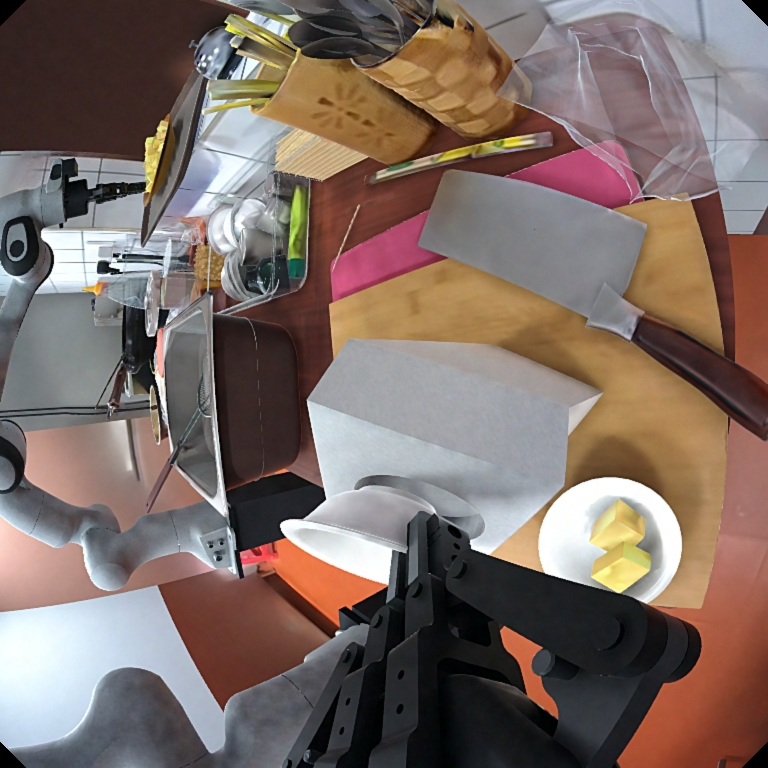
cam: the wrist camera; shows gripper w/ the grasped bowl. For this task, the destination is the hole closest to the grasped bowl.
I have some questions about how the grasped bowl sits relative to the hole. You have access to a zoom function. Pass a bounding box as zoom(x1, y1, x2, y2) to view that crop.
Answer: zoom(250, 250, 580, 580)
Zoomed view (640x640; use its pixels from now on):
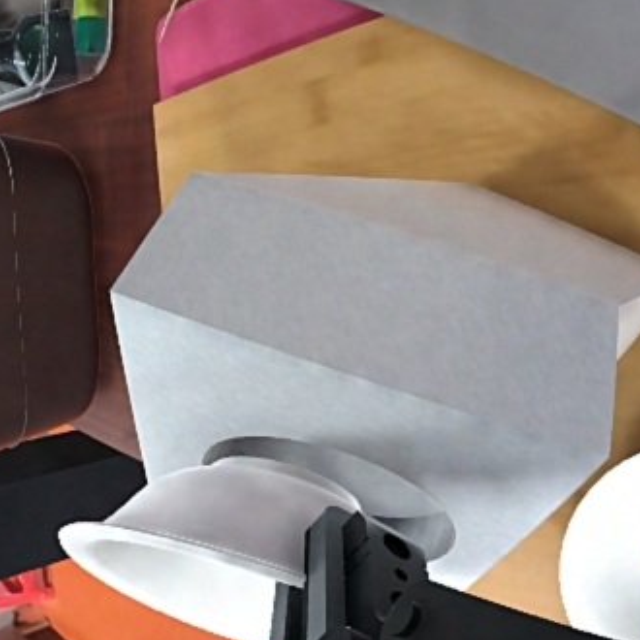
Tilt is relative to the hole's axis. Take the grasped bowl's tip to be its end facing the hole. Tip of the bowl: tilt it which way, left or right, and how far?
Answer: 4° to the right
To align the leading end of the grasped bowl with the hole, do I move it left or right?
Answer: Right
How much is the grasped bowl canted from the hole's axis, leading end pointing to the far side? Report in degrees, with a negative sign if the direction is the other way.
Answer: -2
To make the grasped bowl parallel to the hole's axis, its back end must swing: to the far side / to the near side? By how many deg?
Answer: 2° to the near side
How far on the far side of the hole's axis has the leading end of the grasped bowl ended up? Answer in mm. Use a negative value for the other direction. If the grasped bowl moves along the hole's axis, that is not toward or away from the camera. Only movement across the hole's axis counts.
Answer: -8.0
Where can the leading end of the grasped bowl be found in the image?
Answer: [284, 494]
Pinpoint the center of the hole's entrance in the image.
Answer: [325, 509]
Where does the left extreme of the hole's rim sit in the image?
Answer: [202, 463]
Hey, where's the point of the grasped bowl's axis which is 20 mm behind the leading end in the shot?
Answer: [261, 564]
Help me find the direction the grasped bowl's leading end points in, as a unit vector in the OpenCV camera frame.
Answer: [0.30, -0.73, 0.61]
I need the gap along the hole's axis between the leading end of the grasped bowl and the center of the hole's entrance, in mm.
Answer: 3.1
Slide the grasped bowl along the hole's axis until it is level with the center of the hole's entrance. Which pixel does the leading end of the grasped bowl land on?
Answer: [288, 484]
